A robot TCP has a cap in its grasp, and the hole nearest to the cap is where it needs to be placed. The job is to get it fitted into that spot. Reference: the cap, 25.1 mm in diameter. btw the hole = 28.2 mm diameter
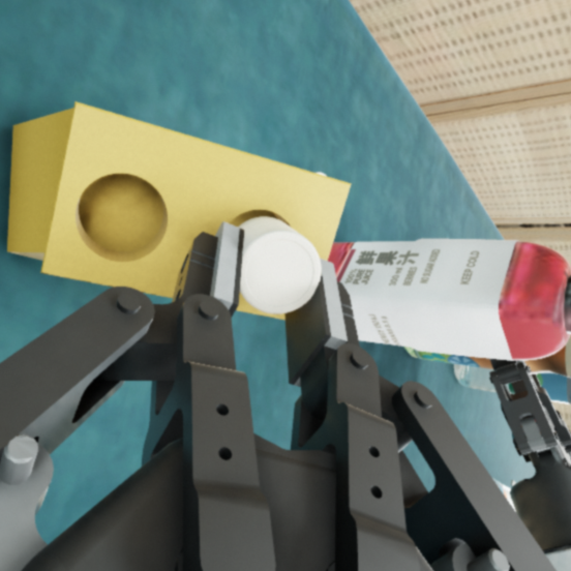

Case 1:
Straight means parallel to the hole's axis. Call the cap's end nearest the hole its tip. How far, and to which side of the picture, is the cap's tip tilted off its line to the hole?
4° to the right
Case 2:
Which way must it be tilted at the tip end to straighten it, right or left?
left
